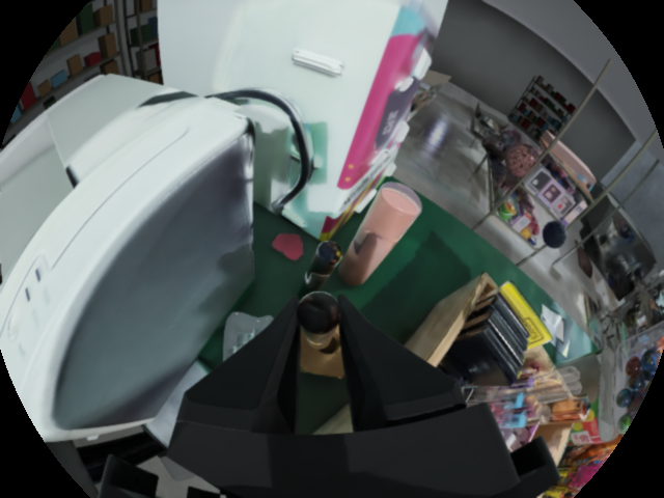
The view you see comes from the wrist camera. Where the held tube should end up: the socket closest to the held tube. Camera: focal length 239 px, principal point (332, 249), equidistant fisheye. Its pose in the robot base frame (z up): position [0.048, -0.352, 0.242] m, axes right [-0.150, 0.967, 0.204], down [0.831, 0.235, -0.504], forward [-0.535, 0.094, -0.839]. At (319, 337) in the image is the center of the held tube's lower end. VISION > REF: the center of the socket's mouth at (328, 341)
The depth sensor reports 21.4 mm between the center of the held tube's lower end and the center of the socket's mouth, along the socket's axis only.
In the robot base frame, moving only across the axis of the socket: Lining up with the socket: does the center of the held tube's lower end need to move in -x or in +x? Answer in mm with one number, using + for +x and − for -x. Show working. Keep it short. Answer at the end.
Move right ≈ 11.8 mm, along [-0.15, 0.99, 0.00]
Move down in the image ≈ -0.4 mm, along [0.99, 0.15, 0.00]
x: 11.8 × -0.15 + -0.4 × 0.99 = -2.2 mm
Answer: -2.2

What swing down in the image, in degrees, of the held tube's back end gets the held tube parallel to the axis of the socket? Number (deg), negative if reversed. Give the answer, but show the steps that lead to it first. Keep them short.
Leading end at (319, 337)
50 mm back along its center line: (318, 328)
If it were straight, that would be at (331, 324)
The difference has a component of 4.0 px down in the image
At about 1.52 px/mm, that's 4.0 / 1.52 = 2.6 mm
Its back end leans asin(2.6 / 50) = 3° that way, so its leading end points up in the image
Answer: -3

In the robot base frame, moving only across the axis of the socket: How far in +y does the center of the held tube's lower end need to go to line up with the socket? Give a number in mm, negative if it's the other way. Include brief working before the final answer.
Move right ≈ 11.8 mm, along [-0.15, 0.99, 0.00]
Move down in the image ≈ -0.4 mm, along [0.99, 0.15, 0.00]
y: 11.8 × 0.99 + -0.4 × 0.15 = 11.6 mm
Answer: 11.6

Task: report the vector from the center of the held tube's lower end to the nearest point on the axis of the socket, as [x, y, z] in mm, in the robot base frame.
[-2.2, 11.6, 0.0]

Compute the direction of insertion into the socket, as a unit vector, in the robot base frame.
[0.00, 0.00, -1.00]
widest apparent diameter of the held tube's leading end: 24 px
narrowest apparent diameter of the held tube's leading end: 23 px
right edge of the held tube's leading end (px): (331, 337)
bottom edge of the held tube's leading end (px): (318, 349)
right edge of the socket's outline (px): (340, 341)
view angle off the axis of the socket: 14°
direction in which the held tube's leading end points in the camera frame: [-0.05, 0.47, 0.88]
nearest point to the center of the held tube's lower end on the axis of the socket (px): (332, 337)
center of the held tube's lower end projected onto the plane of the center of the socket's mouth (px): (315, 341)
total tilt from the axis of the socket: 9°
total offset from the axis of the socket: 11.8 mm
